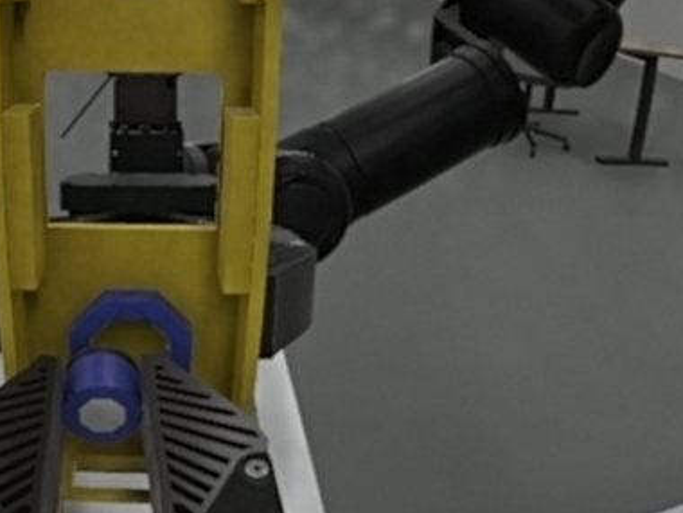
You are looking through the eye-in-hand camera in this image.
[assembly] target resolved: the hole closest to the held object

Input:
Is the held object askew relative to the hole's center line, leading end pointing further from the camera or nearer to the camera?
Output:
Nearer

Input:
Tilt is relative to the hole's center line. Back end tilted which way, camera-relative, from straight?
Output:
Away from the camera.

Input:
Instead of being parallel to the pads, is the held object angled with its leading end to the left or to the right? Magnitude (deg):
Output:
0°

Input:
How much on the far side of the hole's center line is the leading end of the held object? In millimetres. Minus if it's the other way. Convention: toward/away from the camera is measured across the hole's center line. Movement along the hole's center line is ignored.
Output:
4.6

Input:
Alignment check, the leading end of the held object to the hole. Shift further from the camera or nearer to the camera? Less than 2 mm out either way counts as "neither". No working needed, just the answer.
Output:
Nearer

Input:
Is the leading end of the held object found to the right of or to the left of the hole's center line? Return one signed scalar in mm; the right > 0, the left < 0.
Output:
-7.8

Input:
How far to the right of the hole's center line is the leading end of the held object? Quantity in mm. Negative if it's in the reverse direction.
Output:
-7.8

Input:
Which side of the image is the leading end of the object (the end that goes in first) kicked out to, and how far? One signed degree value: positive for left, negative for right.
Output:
5°

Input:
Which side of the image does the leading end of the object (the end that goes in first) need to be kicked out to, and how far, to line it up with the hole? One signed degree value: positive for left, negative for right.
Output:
-5°

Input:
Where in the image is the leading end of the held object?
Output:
(101, 371)

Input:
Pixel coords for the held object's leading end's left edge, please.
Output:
(65, 369)

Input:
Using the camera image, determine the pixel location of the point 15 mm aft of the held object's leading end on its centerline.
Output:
(102, 404)

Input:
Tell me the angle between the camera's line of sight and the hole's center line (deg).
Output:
32°

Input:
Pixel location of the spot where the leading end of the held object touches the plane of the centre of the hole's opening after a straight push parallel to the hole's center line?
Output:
(102, 366)

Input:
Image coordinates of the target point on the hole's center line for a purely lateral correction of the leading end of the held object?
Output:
(129, 360)
